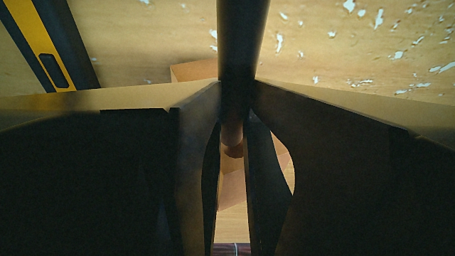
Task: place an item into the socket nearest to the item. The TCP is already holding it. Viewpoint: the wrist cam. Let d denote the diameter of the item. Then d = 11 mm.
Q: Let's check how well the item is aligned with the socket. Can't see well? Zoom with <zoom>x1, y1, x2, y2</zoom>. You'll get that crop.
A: <zoom>170, 60, 290, 180</zoom>
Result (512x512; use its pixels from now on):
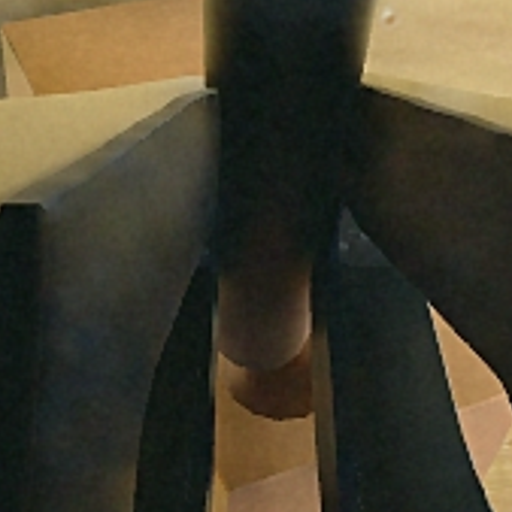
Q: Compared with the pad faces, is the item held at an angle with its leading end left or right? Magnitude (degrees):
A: 0 deg
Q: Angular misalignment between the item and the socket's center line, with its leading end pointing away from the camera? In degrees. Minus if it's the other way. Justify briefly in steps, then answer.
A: If it were straight, the item would be seen about 39° from end-on
It's seen about 24° from end-on
Its back end leans 39 - 24 = 15° towards the camera, so its leading end points away from the camera
Answer: 15
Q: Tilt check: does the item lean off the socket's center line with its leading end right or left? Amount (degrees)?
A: Right, 1 deg
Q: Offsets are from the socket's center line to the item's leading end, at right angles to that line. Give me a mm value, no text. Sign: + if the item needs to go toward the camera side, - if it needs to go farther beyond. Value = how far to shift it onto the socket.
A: 1.5
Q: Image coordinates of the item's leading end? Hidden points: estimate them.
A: (258, 328)
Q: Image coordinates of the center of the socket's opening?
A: (278, 372)
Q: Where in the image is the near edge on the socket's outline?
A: (270, 419)
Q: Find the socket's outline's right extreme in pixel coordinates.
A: (335, 383)
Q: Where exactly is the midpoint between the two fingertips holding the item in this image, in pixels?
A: (270, 149)
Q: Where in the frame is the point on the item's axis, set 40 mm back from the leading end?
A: (278, 111)
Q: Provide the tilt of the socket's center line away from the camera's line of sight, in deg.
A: 37 deg
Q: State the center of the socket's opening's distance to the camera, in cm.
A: 11.3 cm
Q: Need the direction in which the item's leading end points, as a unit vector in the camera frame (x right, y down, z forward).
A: [-0.02, 0.43, 0.90]
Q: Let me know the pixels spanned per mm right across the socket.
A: 8.8
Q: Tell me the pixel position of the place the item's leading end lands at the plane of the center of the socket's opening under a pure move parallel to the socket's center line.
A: (254, 357)
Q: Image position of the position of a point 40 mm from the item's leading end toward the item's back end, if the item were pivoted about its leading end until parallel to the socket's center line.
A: (309, 14)
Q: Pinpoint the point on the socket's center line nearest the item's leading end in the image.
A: (284, 343)
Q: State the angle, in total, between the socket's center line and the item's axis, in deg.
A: 16 deg
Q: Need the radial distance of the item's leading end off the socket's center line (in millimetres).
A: 3.4 mm
